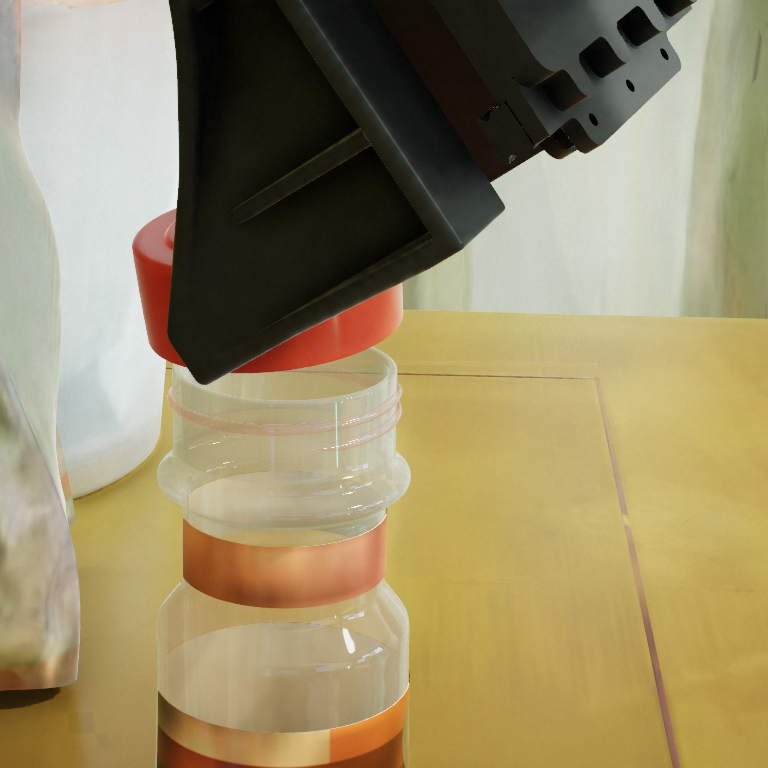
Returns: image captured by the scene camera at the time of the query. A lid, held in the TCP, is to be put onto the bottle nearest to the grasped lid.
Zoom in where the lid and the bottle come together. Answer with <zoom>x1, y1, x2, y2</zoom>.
<zoom>50, 140, 440, 530</zoom>
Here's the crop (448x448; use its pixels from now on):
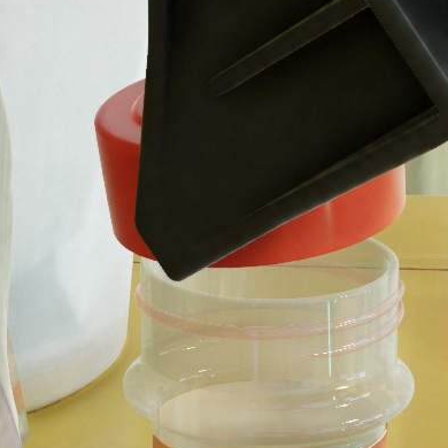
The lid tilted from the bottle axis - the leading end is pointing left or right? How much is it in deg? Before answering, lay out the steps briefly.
Leading end at (259, 213)
10 mm back along its center line: (253, 159)
If it were straight, that would be at (259, 157)
The difference has a component of 6.5 px left
At about 5.82 px/mm, that's 6.5 / 5.82 = 1.1 mm
Its top leans asin(1.1 / 10) = 6° that way, so its leading end points right
=> 6 degrees right
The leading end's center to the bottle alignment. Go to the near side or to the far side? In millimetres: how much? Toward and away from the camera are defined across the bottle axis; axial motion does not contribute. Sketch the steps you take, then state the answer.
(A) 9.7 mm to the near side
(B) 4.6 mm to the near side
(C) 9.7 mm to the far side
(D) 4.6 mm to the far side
Leading end at (259, 213), bottle at (270, 258)
Gap along the axis ≈ 5.1 mm
Pushed straight on, it lands at (259, 241)
Its miss has a component of 17.5 px to the far side
Scale that way ≈ 1.8 px/mm
Offset = 17.5 / 1.8 = 9.7 mm
=> A
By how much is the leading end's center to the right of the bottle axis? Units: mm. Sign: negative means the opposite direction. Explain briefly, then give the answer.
Leading end at (259, 213), bottle at (270, 258)
Gap along the axis ≈ 5.1 mm
Pushed straight on, it lands at (259, 241)
Its miss has a component of 10.8 px left
Scale that way ≈ 5.81 px/mm
Offset = 10.8 / 5.81 = 1.9 mm
=> -1.9
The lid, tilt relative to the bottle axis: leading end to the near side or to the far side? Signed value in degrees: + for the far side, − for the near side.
3
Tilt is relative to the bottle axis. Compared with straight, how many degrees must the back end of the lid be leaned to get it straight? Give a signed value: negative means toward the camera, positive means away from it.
+3°
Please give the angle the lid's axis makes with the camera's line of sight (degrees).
70
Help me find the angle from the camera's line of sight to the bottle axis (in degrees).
72
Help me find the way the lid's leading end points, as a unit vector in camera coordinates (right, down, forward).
[0.09, 0.92, 0.37]
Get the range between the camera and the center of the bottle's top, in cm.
47.2 cm
